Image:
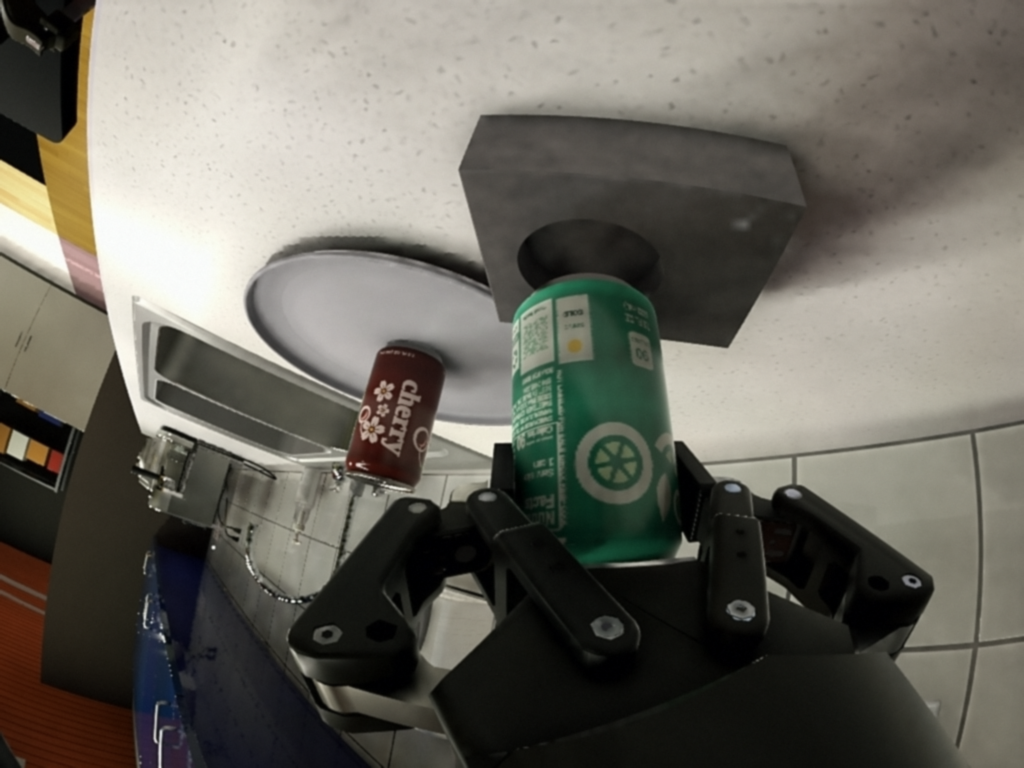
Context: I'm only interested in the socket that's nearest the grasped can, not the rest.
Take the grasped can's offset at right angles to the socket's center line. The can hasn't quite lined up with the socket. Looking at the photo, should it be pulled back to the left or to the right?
It should be pulled back to the right.

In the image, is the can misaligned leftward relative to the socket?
Yes
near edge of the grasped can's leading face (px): [587, 271]
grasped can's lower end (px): [583, 306]
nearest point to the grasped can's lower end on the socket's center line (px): [587, 288]
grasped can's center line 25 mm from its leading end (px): [587, 361]
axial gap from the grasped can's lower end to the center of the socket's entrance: 9.0 mm
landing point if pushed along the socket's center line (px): [585, 288]
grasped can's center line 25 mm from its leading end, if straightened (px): [576, 361]
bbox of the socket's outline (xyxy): [517, 219, 663, 310]
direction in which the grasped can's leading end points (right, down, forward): [0.01, -0.91, 0.41]

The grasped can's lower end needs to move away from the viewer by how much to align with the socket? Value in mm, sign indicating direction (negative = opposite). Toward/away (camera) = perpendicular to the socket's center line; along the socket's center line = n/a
-13.1

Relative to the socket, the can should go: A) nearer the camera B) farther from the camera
A
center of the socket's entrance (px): [589, 270]

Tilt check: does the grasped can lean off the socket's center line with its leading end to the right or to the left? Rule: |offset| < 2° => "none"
left

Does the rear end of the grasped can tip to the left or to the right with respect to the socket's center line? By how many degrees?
10° right

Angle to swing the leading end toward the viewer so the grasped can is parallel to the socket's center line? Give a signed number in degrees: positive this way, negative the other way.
1
